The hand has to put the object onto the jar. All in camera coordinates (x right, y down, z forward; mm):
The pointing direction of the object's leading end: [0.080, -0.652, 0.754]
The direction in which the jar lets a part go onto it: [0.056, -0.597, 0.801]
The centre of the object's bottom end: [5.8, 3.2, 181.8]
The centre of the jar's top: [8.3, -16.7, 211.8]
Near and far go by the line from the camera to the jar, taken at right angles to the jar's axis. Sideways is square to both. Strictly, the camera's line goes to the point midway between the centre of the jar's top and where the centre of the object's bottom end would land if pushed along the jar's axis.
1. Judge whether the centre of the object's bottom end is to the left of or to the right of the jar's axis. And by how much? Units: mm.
0.5 mm left

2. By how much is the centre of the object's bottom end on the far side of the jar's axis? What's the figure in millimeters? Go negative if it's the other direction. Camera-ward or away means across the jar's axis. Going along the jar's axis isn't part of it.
-1.9

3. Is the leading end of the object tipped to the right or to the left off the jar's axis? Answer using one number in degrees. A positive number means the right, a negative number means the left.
1

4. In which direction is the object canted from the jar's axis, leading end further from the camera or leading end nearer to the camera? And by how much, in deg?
4 degrees nearer
